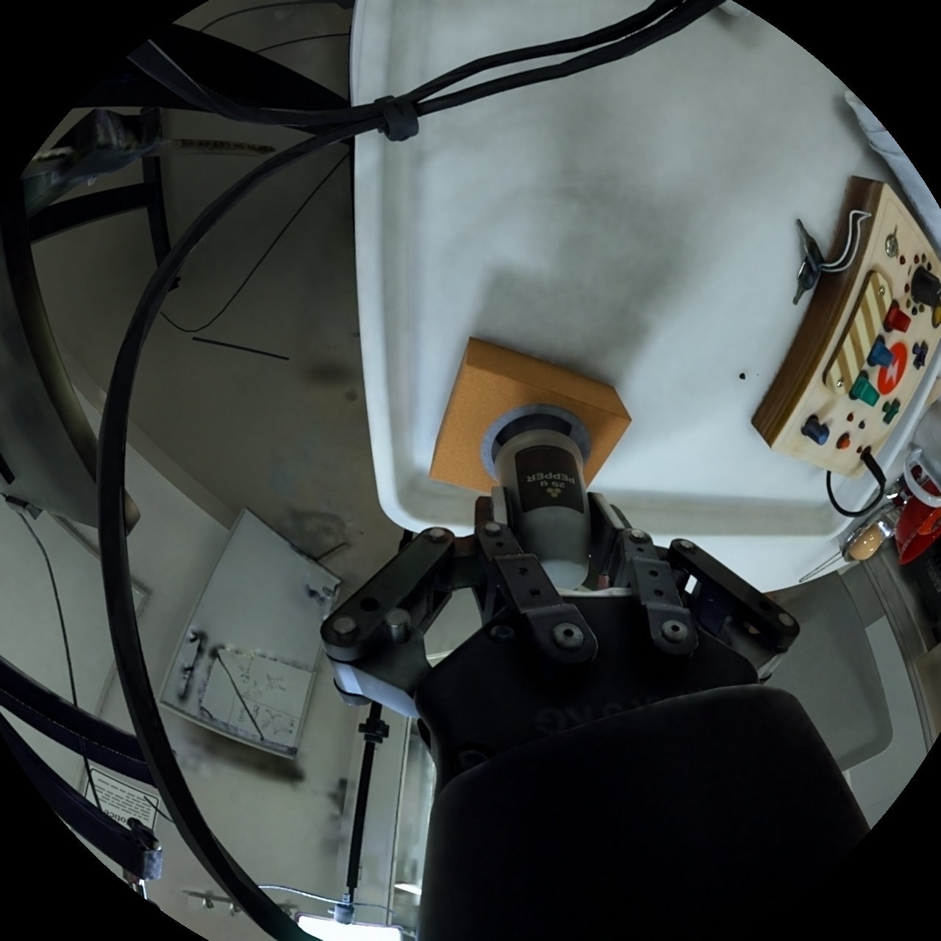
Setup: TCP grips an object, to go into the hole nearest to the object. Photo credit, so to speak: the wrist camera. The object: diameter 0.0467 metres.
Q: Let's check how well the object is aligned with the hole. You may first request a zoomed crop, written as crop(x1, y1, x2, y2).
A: crop(400, 370, 640, 610)
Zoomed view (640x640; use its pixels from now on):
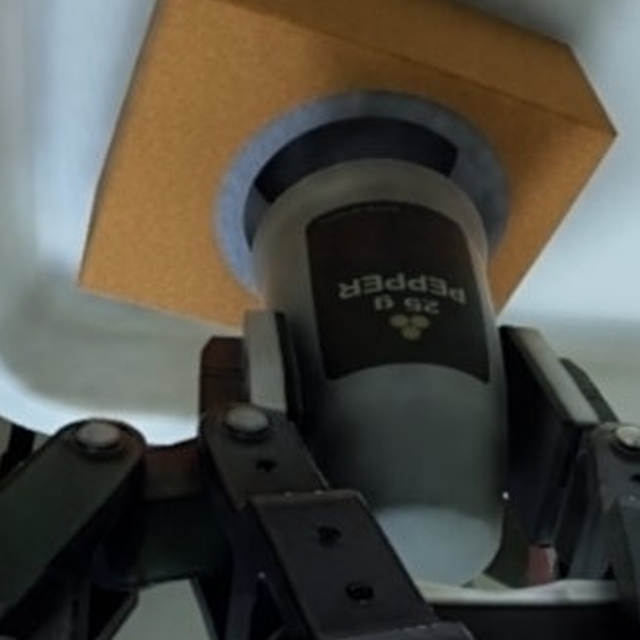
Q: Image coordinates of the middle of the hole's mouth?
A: [364, 219]
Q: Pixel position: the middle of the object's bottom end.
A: [368, 254]
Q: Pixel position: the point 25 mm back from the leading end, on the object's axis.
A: [381, 344]
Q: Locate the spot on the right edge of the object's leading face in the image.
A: [484, 236]
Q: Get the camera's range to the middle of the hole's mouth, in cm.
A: 19.3 cm
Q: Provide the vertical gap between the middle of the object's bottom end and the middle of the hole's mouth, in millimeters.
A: 2.1
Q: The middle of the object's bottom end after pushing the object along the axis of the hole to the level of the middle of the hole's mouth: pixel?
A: [367, 247]
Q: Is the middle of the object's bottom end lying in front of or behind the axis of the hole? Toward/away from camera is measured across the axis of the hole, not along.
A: Behind
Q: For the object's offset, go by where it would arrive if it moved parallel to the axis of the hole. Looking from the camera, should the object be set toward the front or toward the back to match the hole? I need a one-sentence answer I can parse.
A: It should be set toward the front.
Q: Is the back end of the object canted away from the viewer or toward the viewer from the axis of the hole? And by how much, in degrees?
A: 0°
